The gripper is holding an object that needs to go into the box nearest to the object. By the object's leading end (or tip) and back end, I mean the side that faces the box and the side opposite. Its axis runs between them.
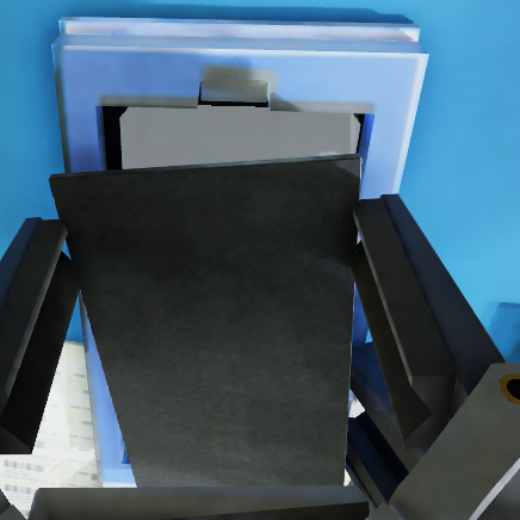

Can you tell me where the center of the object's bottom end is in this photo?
(225, 380)
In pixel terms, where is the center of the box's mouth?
(222, 320)
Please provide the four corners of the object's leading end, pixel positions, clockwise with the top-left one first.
(48, 174), (360, 153), (341, 515), (146, 515)
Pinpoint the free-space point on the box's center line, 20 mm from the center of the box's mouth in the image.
(222, 366)
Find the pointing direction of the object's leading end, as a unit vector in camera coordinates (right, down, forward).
[0.06, -0.51, 0.86]
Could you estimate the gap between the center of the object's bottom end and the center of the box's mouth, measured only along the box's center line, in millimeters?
22.1
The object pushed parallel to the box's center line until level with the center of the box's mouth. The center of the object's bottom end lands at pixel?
(225, 329)
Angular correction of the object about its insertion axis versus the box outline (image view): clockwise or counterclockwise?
clockwise
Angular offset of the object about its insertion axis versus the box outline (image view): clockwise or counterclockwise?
counterclockwise
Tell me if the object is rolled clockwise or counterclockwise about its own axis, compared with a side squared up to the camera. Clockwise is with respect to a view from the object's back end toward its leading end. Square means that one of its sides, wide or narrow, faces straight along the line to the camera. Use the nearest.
Counterclockwise
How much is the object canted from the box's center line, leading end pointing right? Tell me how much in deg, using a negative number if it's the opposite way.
0
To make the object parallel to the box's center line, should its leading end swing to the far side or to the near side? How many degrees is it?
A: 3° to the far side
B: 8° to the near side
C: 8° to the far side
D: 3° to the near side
A
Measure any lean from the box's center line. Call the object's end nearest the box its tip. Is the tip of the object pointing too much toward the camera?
Yes
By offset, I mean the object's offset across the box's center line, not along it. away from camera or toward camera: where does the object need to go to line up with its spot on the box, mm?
toward camera, 4.2 mm
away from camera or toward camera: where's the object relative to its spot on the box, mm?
away from camera, 4.2 mm
